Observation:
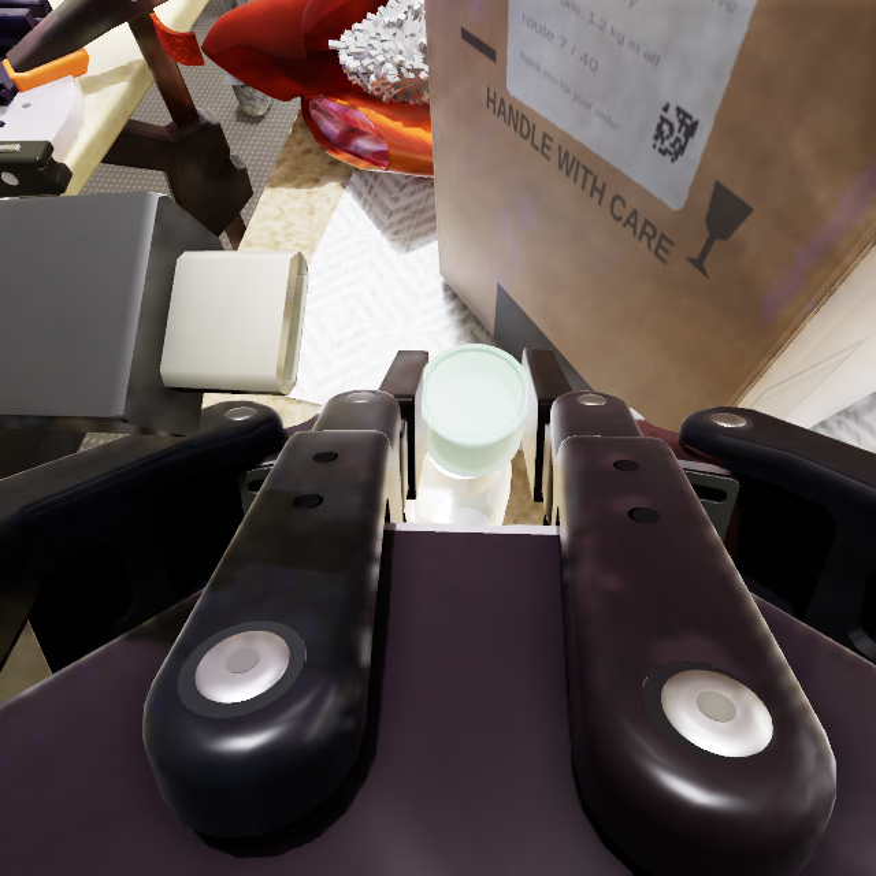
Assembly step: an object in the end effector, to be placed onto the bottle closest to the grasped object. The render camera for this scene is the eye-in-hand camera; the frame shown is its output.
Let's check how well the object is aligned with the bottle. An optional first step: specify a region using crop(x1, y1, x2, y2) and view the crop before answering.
crop(390, 330, 550, 490)
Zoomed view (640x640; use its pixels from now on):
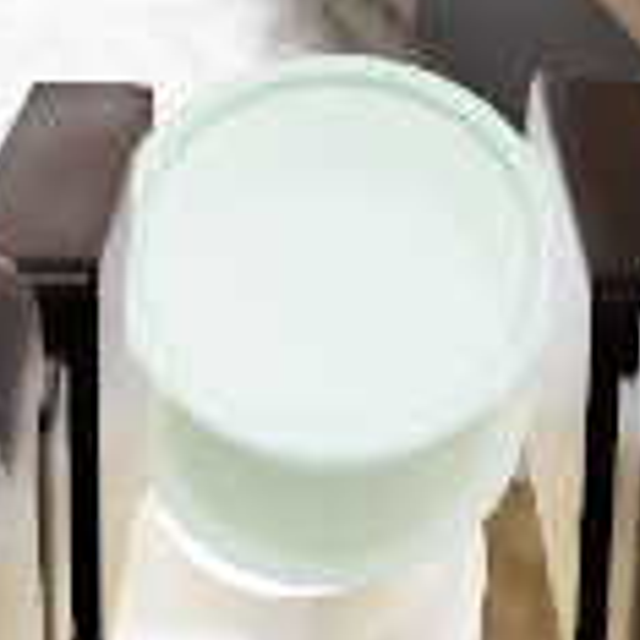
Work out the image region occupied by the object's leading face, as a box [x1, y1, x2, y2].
[130, 233, 524, 591]
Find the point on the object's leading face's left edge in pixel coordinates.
(131, 399)
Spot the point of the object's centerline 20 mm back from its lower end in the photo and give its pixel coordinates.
(334, 250)
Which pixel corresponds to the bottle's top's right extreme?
(441, 469)
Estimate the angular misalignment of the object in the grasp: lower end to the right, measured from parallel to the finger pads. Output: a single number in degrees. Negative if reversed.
0
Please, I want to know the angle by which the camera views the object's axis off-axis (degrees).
24°
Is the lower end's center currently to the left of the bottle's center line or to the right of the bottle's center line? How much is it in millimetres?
Right, 2.0 mm
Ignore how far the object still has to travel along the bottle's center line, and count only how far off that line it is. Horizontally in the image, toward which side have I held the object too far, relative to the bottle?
The right.
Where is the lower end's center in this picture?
(326, 405)
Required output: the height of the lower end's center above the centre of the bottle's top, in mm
8.0 mm
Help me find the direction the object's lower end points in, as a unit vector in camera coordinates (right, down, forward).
[0.04, 0.40, 0.92]
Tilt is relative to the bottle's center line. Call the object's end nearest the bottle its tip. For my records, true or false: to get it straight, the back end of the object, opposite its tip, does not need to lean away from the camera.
False
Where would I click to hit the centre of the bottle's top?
(293, 464)
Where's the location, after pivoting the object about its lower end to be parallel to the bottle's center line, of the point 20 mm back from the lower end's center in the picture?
(335, 231)
